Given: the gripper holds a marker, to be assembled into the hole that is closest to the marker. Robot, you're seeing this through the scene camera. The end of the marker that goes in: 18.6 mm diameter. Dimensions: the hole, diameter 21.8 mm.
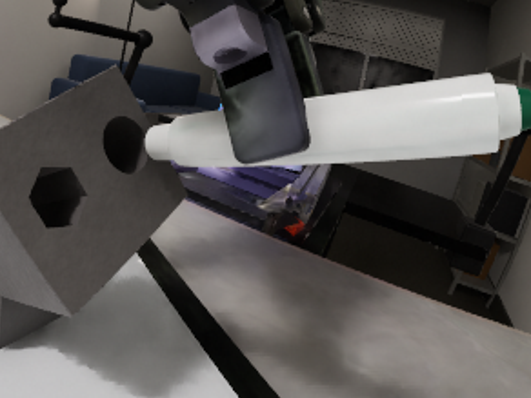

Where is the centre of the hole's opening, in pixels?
[126, 144]
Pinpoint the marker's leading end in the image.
[155, 143]
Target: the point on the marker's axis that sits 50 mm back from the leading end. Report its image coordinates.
[274, 133]
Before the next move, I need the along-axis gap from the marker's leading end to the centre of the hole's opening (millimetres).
3.7 mm
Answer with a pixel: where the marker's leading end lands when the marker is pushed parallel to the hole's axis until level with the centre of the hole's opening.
[149, 145]
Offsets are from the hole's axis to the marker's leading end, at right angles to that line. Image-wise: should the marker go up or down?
Up
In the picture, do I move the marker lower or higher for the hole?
Move it higher in the picture.
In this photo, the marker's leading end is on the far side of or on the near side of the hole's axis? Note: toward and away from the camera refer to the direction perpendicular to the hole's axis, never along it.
far side
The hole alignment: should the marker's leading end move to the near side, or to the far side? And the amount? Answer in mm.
near side, 11.4 mm
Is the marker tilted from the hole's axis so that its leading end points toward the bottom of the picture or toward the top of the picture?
up
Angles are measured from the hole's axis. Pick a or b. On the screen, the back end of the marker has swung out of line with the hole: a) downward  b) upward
a
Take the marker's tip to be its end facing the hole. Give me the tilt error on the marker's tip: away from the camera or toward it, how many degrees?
Away from the camera, 3°
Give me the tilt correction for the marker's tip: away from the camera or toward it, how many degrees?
Toward the camera, 3°
